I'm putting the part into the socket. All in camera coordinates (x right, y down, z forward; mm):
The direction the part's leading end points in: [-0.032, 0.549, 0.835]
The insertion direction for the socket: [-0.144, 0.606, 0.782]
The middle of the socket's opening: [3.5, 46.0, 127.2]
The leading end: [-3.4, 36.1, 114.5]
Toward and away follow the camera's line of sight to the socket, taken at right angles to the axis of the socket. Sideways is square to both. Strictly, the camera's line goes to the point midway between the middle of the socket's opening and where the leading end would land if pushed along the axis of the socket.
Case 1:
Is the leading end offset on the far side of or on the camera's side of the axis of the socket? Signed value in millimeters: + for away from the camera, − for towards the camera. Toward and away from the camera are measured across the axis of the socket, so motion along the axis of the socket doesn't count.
-4
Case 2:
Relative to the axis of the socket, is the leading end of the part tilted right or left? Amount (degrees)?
Right, 4°
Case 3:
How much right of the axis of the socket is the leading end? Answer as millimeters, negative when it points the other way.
-8
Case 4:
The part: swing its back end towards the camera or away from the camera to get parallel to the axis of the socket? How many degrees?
Away, 7°
